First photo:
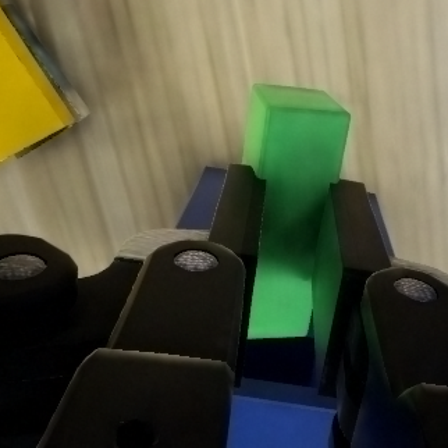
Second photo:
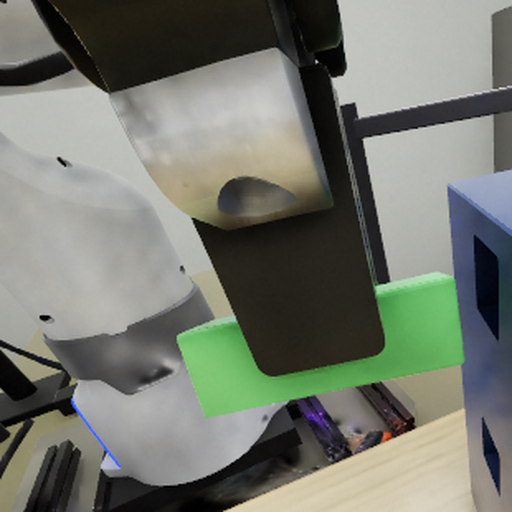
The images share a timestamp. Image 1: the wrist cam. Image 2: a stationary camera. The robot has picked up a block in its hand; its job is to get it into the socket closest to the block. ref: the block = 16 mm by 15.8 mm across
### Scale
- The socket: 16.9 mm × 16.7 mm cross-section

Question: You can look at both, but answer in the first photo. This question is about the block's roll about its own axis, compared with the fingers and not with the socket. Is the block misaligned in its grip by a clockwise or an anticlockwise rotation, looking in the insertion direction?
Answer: Anticlockwise
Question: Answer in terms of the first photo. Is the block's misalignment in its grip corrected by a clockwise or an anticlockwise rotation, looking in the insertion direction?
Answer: Clockwise
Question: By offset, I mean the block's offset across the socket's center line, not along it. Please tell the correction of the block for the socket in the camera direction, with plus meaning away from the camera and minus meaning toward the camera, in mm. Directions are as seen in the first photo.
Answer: -1.4 mm
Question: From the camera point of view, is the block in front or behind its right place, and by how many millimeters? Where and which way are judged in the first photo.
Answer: Behind, 1.4 mm
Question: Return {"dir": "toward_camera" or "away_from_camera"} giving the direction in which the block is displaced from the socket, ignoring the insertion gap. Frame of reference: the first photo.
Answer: {"dir": "away_from_camera"}
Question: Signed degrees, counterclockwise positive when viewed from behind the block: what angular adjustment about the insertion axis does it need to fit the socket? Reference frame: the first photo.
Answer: -16
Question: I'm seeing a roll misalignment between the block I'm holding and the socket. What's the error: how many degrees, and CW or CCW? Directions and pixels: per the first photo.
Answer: 16° CCW
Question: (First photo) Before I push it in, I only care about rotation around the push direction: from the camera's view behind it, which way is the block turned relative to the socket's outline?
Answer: Counterclockwise
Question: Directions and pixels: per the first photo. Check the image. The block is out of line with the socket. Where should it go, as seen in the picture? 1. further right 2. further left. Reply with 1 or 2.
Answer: 1
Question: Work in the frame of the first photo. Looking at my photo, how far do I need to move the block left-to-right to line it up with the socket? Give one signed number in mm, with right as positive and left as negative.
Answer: +5.8 mm
